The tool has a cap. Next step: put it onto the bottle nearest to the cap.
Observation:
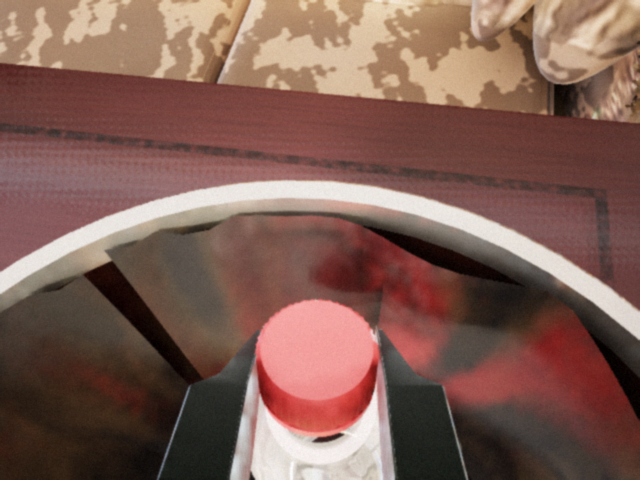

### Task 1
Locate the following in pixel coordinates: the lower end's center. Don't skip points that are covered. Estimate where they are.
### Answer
x=316, y=380
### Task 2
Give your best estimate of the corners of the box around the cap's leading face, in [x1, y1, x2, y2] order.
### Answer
[259, 330, 374, 437]
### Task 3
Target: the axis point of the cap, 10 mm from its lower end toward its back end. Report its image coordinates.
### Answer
x=316, y=362
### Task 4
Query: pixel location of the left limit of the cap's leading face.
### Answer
x=259, y=379
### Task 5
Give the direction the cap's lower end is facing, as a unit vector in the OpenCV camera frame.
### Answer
[0.00, 0.65, 0.76]
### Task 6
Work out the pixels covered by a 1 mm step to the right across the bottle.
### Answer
3.4
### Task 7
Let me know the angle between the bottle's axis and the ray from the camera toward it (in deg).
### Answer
13
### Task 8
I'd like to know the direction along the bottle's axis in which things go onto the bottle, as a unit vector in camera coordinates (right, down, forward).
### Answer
[0.05, 0.49, 0.87]
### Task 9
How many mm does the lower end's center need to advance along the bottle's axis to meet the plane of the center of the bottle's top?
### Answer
Unclear from nearly end-on: probably 4 to 21 mm. A look from the side would help.
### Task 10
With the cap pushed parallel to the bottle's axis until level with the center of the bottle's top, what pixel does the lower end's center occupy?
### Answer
x=320, y=395
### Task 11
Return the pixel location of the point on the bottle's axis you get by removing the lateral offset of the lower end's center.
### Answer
x=317, y=388
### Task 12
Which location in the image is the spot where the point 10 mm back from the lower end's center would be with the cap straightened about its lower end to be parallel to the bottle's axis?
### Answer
x=314, y=369
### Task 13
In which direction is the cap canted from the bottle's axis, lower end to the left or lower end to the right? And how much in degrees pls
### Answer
3° left
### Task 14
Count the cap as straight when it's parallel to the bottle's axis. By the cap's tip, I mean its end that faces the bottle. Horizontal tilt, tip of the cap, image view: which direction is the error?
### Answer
Left
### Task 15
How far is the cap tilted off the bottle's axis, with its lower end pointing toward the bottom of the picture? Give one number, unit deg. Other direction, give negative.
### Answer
12
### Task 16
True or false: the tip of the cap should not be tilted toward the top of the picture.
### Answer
False
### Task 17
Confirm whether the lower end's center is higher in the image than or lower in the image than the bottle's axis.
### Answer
higher
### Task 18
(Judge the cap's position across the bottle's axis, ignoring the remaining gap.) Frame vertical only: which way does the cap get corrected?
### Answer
Toward the bottom
